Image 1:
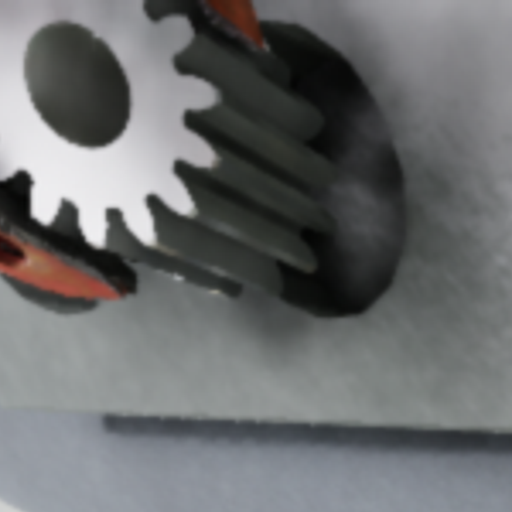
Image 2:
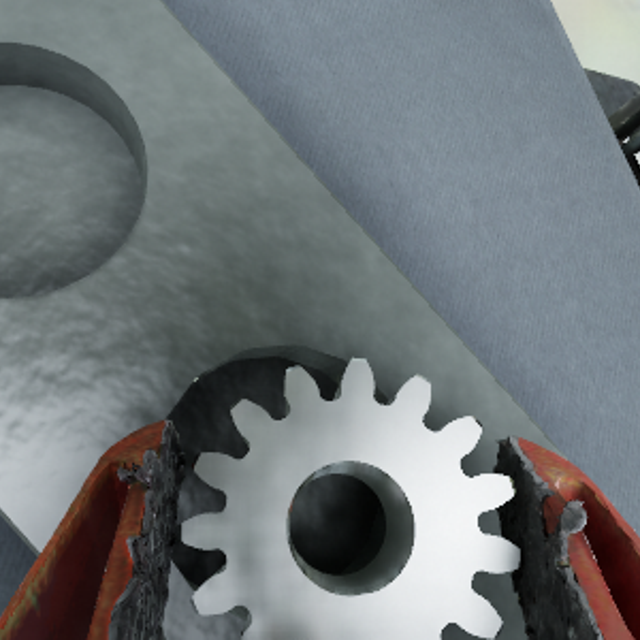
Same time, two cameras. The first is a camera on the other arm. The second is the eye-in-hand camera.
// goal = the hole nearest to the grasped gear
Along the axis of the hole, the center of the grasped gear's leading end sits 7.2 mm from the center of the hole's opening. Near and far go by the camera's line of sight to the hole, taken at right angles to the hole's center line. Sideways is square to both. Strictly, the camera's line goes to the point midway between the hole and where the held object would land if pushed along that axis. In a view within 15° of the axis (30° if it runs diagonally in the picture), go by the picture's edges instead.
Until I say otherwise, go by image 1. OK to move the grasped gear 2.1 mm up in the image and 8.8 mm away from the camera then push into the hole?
Not yet. That move goes the wrong way. Swing the grasped gear's back end 10.4° down in the image and 10.3° away from the camera, pivoting on its leading end. Shift the grasped gear 2.1 mm up in the image and 8.8 mm towards the camera. Then guide it straight in.
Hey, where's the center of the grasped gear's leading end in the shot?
(223, 166)
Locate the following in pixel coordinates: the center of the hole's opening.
(301, 178)
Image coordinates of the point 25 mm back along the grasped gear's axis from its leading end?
(78, 86)
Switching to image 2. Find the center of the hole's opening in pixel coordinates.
(288, 478)
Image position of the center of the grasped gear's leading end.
(337, 523)
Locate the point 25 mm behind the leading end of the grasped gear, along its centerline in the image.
(350, 526)
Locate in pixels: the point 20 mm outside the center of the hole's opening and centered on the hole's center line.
(323, 482)
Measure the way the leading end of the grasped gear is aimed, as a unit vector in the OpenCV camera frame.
[0.00, 0.28, 0.96]
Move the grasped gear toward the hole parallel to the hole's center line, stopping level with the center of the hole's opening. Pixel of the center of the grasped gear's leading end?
(323, 519)
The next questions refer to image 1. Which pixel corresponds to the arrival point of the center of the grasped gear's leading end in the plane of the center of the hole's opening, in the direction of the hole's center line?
(263, 178)
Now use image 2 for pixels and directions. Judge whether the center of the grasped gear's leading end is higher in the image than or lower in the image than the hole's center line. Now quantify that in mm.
Lower, 5.4 mm
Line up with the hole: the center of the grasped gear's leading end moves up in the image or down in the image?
Up
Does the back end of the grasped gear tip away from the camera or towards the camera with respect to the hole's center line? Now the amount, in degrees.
Towards, 14.5°
